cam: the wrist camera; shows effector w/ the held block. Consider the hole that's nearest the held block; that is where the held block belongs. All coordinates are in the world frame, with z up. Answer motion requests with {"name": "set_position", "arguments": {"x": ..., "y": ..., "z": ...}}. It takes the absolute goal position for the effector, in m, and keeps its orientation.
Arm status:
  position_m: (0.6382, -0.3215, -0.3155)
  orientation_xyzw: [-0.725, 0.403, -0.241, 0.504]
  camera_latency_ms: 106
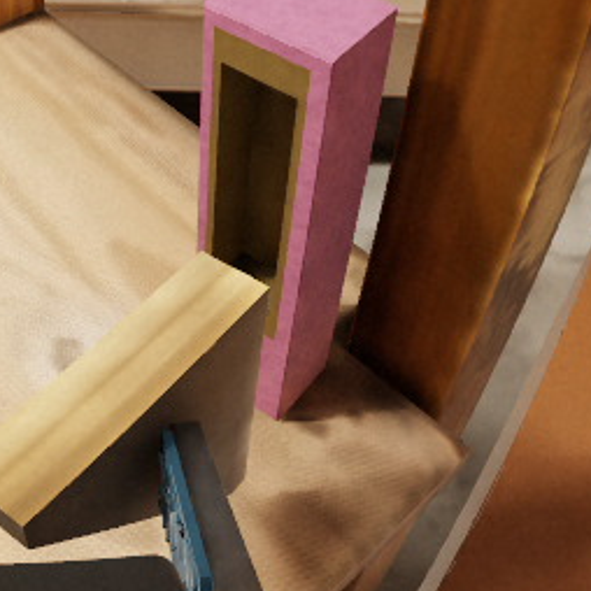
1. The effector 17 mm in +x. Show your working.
Now at (0.6382, -0.3215, -0.3155)
Move by (0.0170, 0.0000, 0.0000)
x: 0.6382 + 0.0170 = 0.6552
y: -0.3215 + 0.0000 = -0.3215
z: -0.3155 + 0.0000 = -0.3155
Answer: {"name": "set_position", "arguments": {"x": 0.6552, "y": -0.3215, "z": -0.3155}}
